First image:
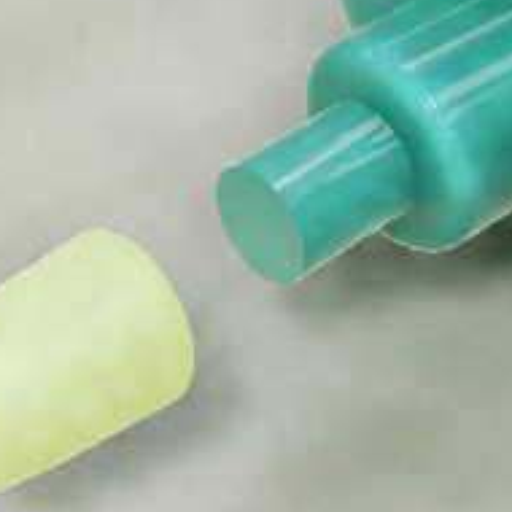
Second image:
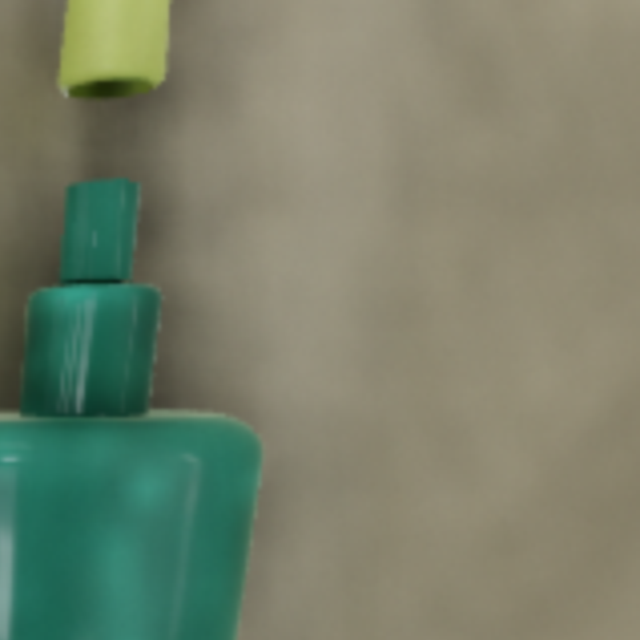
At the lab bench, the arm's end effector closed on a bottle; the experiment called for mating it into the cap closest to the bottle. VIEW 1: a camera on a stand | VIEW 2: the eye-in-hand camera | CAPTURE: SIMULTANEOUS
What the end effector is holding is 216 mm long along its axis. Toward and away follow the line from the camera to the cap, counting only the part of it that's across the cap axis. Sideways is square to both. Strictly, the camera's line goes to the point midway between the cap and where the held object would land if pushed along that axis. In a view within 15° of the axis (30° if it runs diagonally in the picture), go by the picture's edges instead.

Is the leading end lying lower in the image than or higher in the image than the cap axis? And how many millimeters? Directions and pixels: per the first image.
0.8 mm higher
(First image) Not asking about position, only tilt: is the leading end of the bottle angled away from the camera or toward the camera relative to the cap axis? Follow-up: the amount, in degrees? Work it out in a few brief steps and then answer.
Leading end at (258, 225)
10 mm back along its center line: (368, 159)
If it were straight, that would be at (368, 162)
The difference has a component of 1.5 px toward the camera
At about 8.4 px/mm, that's 1.5 / 8.4 = 0.2 mm
Its rear end leans asin(0.2 / 10) = 1° that way, so its leading end points away from the camera
Final answer: 1 degree away
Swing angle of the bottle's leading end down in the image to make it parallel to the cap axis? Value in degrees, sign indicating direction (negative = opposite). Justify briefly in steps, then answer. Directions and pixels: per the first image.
Leading end at (258, 225)
10 mm back along its center line: (368, 159)
If it were straight, that would be at (368, 162)
The difference has a component of 2.4 px up in the image
At about 14.84 px/mm, that's 2.4 / 14.84 = 0.2 mm
Its rear end leans asin(0.2 / 10) = 1° that way, so its leading end points down in the image
Final answer: -1
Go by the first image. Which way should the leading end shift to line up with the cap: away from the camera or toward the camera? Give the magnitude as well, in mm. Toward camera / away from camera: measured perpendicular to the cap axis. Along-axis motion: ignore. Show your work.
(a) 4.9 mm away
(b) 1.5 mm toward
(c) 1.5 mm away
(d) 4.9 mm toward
The first image: leading end at (258, 225), cap at (139, 309)
The second image: leading end at (102, 185), cap at (110, 89)
Let g be the gap along the axis, d the offset away from the first image's camera, and s the offset downward in the first image
s ≈ -0.8 mm
In the first image it looks 9.4 mm out along the axis: 0.89 g - 0.46 d = 9.4
In the second image it looks 9.3 mm out along the axis: 0.98 g + 0.16 d + 0.07 s = 9.3
Solving: g = 9.8 mm, d = -1.5 mm
Final answer: c
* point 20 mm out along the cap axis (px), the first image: (365, 178)
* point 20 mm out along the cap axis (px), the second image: (92, 283)
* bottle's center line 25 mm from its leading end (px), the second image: (83, 412)
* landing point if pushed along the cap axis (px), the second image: (111, 85)
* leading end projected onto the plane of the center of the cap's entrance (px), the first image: (142, 292)
